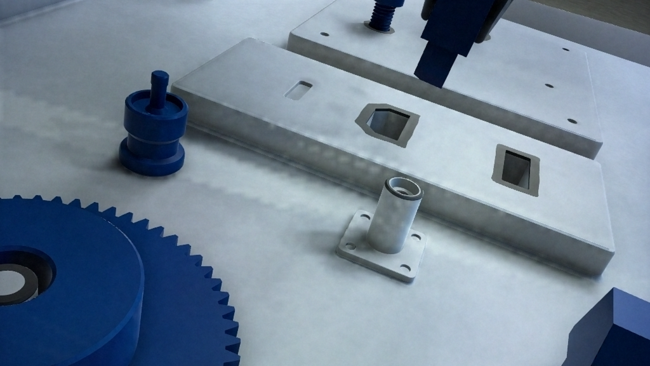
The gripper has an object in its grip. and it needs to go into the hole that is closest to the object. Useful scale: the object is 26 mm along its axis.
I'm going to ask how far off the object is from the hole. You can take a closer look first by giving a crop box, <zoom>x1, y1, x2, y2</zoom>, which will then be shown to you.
<zoom>270, 0, 520, 250</zoom>
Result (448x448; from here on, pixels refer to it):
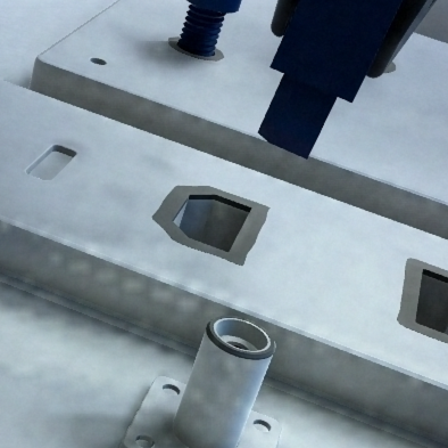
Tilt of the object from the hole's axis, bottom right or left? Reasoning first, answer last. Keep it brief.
Bottom at (288, 130)
10 mm back along its center line: (317, 68)
If it were straight, that would be at (311, 66)
The difference has a component of 6.3 px right
At about 7.06 px/mm, that's 6.3 / 7.06 = 0.9 mm
Its top leans asin(0.9 / 10) = 5° that way, so its bottom points left
Answer: Left
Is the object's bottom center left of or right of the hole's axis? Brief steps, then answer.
Bottom at (288, 130), hole at (212, 218)
Gap along the axis ≈ 17.1 mm
Pushed straight in, it lands at (252, 231)
Its miss has a component of 42.2 px right
Scale that way ≈ 6.45 px/mm
Offset = 42.2 / 6.45 = 6.5 mm
Answer: Right
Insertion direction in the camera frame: [-0.24, 0.82, 0.52]
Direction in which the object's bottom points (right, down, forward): [-0.32, 0.79, 0.52]
